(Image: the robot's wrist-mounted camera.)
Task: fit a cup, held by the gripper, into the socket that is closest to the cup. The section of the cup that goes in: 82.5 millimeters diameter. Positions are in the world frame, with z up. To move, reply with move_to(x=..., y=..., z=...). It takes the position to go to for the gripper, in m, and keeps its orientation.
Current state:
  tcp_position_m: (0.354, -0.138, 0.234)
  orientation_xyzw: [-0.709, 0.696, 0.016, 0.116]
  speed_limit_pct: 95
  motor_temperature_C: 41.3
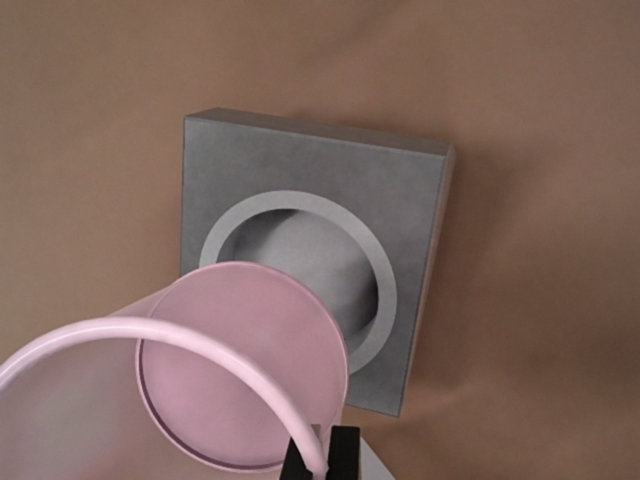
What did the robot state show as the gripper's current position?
(0.354, -0.138, 0.234)

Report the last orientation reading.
[-0.709, 0.696, 0.016, 0.116]
